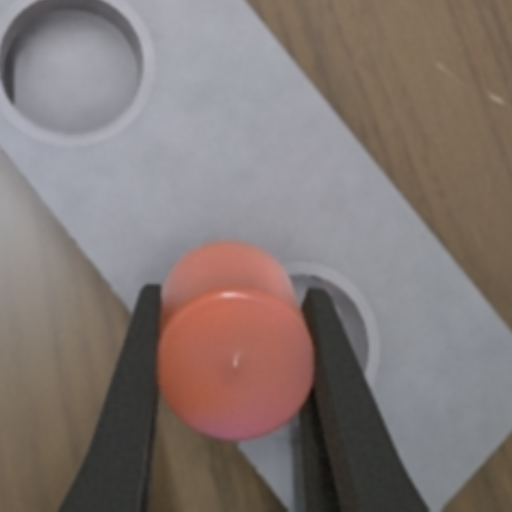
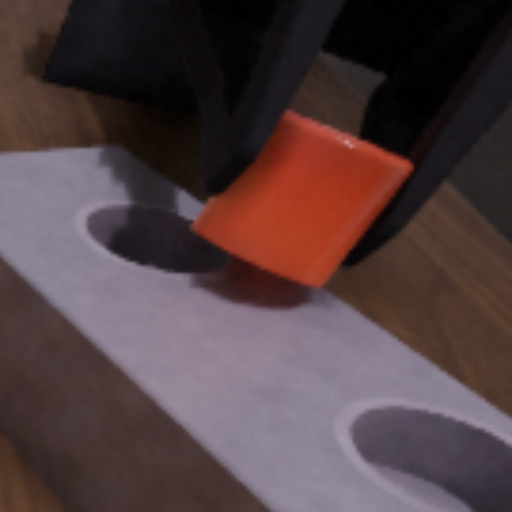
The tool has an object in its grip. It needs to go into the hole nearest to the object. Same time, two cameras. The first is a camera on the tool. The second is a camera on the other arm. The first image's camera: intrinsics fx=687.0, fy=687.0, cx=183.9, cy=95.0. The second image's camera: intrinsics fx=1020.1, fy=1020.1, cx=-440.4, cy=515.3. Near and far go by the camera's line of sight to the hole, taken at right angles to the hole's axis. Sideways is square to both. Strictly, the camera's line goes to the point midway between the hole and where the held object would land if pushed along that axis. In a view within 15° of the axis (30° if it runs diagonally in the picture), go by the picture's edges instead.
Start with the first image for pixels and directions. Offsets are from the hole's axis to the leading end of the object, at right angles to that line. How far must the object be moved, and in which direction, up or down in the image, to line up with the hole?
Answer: 9.7 mm down
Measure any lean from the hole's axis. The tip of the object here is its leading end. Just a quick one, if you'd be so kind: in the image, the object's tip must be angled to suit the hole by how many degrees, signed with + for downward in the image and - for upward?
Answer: +14°
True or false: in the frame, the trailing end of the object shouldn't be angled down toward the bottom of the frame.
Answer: True
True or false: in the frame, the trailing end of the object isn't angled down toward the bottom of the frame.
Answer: False
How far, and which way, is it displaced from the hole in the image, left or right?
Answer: 17.0 mm left
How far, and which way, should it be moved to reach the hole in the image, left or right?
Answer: 17.0 mm right
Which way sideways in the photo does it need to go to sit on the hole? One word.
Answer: right
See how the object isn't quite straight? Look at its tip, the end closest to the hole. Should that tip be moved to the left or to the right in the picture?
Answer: Left
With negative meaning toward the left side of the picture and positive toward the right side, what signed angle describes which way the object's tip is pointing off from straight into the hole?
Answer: +10°
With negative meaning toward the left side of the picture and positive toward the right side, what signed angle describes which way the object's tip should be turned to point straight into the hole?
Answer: -10°
